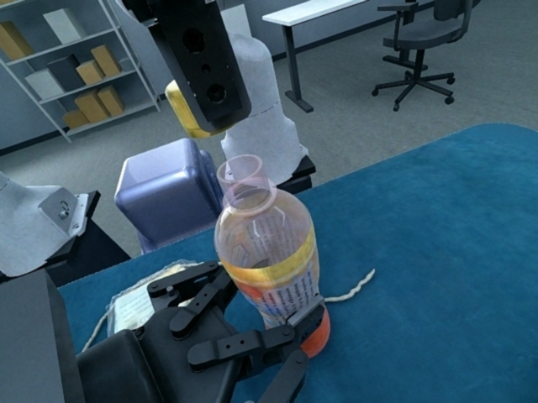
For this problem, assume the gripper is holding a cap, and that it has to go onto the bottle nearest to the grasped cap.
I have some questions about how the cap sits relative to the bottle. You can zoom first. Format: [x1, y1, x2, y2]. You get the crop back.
[160, 90, 270, 200]
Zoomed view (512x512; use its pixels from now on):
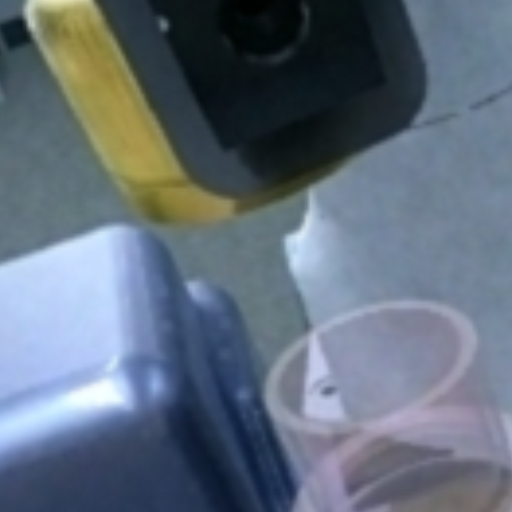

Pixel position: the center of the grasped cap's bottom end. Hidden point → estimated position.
(266, 138)

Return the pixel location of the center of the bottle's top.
(369, 362)

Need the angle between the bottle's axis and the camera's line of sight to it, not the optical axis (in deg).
58

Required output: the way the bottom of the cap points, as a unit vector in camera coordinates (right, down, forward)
[0.29, 0.69, 0.66]

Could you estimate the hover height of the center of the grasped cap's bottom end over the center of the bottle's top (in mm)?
26.7

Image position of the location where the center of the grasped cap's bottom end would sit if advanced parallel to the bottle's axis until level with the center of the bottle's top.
(349, 352)

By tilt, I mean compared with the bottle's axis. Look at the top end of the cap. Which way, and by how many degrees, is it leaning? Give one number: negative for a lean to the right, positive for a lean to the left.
+4°

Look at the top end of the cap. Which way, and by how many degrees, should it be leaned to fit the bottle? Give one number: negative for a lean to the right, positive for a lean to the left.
-4°

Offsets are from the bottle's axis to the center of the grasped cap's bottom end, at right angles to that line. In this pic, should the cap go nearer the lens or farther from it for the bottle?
Nearer

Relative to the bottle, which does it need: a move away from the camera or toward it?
toward

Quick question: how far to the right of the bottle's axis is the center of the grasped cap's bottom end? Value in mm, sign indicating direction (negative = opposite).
-1.7

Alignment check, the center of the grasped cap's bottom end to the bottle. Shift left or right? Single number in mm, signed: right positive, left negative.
1.7

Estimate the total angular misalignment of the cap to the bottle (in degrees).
4
